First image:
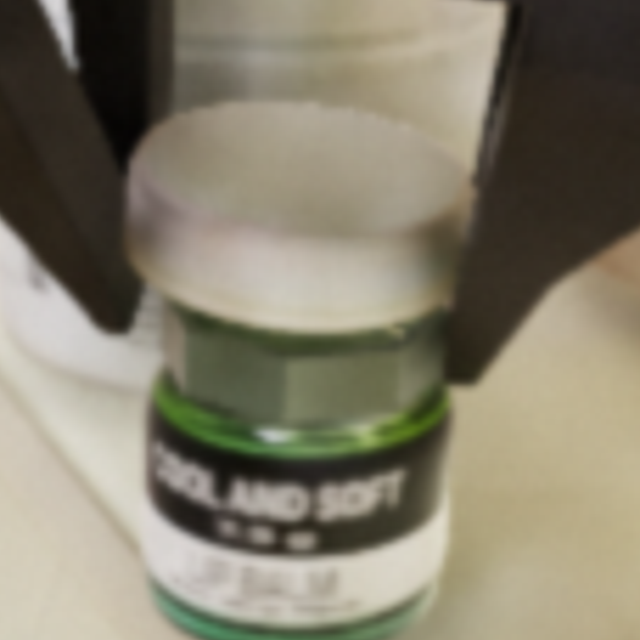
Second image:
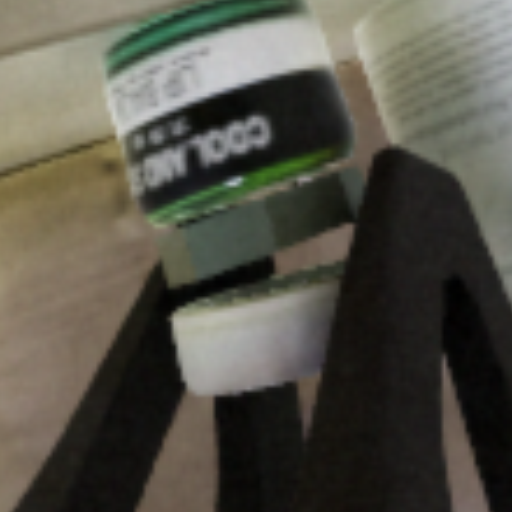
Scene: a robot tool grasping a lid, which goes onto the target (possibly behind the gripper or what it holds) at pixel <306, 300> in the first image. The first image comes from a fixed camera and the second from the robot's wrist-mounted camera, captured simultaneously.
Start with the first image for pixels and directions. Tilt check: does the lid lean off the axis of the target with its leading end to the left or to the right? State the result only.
left
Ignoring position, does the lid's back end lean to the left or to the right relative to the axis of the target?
right
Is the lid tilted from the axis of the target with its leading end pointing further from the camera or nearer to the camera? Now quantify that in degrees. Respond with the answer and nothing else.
further, 5°
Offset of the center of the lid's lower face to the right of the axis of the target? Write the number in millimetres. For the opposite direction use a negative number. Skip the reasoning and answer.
-1.1
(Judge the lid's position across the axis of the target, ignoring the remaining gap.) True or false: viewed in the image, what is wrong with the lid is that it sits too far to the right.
False
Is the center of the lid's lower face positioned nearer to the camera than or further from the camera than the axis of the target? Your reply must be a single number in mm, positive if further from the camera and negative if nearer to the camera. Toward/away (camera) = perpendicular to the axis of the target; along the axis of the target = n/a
1.4
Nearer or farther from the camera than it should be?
farther
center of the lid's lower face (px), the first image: (297, 252)
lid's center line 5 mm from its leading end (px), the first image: (302, 204)
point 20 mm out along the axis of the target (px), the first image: (317, 97)
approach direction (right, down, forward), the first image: [-0.08, 0.95, 0.30]
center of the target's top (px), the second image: (273, 248)
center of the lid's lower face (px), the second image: (298, 277)
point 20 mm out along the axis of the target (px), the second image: (326, 414)
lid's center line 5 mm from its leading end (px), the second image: (307, 318)
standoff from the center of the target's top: 4.3 mm
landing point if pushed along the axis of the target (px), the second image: (287, 243)
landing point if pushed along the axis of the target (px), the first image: (295, 293)
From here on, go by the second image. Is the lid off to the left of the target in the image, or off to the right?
It's off to the right.
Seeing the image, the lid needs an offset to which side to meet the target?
The left
